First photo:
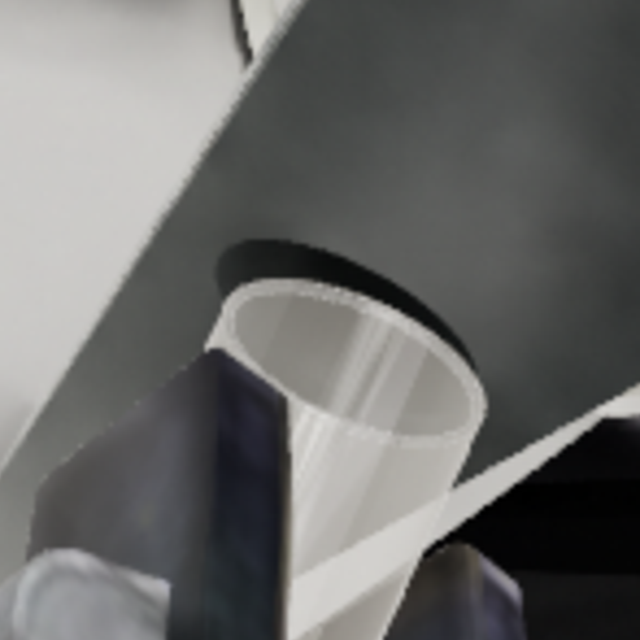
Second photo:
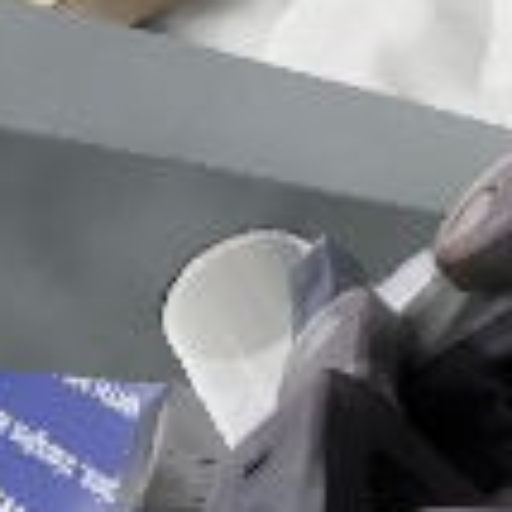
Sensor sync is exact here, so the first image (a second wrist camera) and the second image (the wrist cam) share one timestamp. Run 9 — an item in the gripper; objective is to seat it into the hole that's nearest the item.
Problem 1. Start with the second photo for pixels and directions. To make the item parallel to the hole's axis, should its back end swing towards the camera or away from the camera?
Away
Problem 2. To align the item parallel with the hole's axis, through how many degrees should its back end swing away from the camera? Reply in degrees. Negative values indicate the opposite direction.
3.9
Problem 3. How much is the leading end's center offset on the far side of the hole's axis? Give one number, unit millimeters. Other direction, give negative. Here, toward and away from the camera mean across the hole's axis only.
-2.4
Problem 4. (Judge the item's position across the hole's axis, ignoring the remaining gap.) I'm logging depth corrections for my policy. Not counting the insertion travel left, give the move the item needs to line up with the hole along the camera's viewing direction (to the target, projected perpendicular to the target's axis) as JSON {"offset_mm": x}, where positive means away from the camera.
{"offset_mm": 2.4}
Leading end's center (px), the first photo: [353, 363]
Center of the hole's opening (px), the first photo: [345, 331]
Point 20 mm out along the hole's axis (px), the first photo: [241, 525]
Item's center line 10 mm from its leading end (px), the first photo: [309, 461]
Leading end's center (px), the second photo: [245, 300]
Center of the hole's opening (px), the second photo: [243, 296]
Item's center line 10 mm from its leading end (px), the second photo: [272, 346]
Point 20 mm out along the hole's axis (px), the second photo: [298, 395]
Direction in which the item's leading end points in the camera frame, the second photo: [-0.40, -0.55, 0.74]
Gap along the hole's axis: 2.9 mm
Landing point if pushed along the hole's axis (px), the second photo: [238, 286]
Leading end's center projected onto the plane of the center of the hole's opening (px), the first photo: [367, 335]
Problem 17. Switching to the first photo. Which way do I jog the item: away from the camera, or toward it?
away
